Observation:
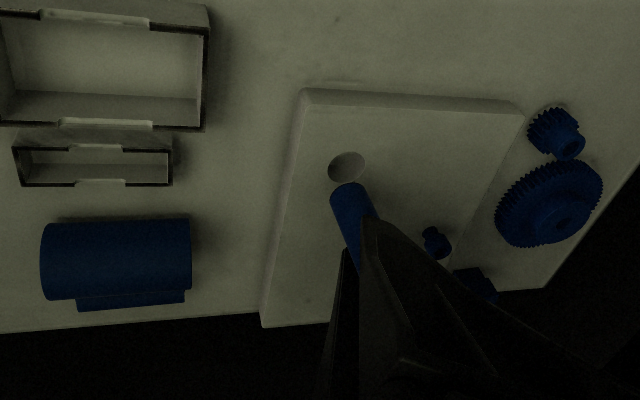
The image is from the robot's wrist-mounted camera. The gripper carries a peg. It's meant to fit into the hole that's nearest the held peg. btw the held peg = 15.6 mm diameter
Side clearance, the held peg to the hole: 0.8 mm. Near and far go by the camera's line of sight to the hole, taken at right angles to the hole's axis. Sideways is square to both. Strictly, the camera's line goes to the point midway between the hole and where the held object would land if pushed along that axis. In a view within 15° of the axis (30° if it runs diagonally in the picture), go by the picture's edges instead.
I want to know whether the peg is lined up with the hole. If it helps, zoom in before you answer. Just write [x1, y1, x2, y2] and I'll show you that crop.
[260, 120, 390, 250]
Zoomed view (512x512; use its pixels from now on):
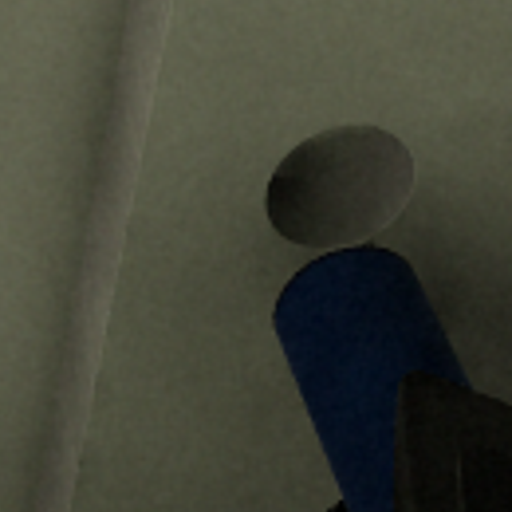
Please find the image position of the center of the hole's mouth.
(341, 189)
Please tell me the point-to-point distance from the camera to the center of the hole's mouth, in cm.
21.4 cm
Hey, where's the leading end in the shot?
(344, 301)
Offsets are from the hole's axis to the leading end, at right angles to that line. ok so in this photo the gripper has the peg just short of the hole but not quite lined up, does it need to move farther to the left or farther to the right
farther to the right
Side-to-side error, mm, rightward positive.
-4.6 mm
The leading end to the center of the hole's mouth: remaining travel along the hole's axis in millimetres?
21.3 mm
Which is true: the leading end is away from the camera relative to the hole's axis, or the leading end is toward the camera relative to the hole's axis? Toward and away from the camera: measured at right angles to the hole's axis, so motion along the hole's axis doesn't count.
Toward
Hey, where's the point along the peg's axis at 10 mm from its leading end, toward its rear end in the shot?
(374, 366)
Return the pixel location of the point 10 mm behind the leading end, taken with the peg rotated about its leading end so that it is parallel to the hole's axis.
(373, 367)
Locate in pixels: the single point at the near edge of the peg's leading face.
(321, 251)
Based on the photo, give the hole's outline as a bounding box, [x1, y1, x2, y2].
[267, 127, 414, 248]
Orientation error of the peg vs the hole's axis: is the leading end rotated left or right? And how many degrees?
1 deg left
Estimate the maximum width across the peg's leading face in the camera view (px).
152
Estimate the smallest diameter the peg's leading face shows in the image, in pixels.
107
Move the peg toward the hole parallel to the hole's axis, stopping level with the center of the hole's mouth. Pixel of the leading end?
(291, 176)
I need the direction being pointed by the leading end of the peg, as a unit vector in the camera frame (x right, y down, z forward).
[-0.25, -0.65, 0.72]
